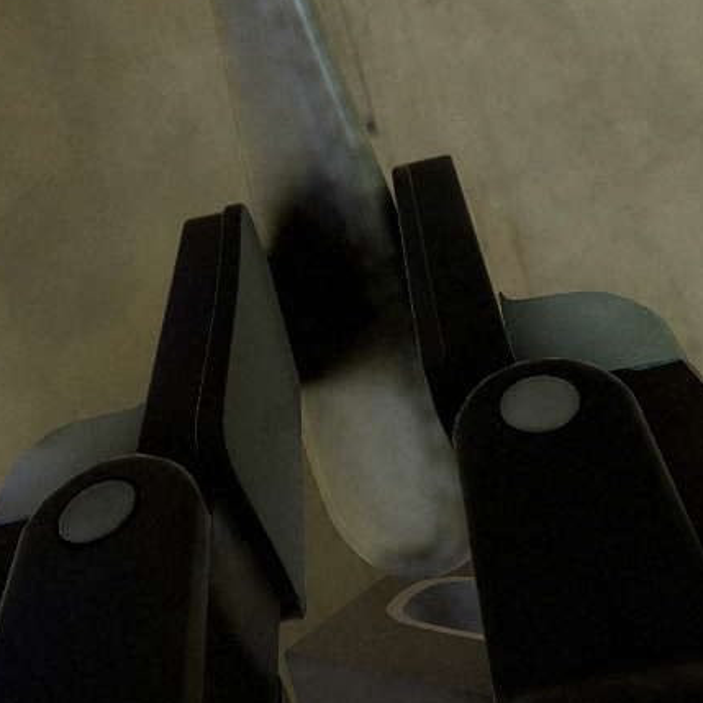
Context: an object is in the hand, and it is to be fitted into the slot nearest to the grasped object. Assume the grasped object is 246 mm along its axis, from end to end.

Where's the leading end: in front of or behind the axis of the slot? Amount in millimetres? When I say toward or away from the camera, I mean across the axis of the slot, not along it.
behind, 1.4 mm
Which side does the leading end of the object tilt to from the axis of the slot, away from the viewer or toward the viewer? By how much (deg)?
toward, 0.5°
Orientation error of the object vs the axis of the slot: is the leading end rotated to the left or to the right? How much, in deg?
left, 0.2°
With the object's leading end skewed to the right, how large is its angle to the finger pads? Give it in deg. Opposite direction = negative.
2.1
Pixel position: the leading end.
(421, 573)
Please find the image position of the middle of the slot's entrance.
(505, 609)
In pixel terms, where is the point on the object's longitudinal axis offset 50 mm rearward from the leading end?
(292, 126)
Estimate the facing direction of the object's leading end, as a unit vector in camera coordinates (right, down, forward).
[0.28, 0.96, 0.03]
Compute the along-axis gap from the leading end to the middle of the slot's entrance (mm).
5.8 mm
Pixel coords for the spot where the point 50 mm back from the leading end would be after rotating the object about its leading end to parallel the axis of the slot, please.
(290, 126)
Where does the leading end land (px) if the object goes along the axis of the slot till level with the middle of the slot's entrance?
(436, 624)
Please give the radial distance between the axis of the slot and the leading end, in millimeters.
7.6 mm
